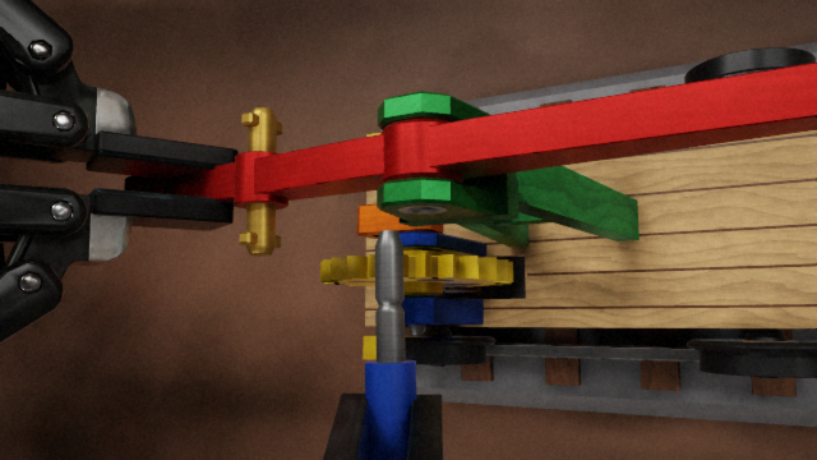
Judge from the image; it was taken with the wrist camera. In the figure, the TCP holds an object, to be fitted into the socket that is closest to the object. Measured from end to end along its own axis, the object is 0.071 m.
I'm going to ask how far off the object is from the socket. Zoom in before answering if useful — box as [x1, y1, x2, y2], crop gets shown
[280, 190, 470, 380]
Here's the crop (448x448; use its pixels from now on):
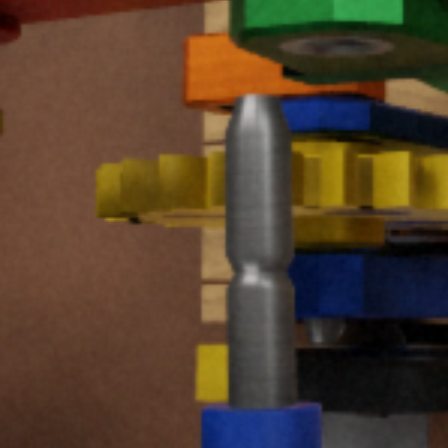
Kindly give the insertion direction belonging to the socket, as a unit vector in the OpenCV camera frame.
[0.00, -0.99, 0.13]
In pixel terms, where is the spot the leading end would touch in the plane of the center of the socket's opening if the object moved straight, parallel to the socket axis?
(257,48)
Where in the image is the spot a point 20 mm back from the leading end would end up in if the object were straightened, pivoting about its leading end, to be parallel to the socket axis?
(257,292)
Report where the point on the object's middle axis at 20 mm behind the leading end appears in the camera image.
(260,291)
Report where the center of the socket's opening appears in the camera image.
(336,45)
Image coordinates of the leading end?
(257,97)
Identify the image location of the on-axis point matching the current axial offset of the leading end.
(336,94)
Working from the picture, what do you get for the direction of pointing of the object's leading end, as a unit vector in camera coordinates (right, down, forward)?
[-0.02, -0.99, 0.12]
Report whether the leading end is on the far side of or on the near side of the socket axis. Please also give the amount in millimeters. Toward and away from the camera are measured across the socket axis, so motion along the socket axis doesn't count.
1.7 mm to the far side
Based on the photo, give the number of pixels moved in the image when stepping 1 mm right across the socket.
9.7
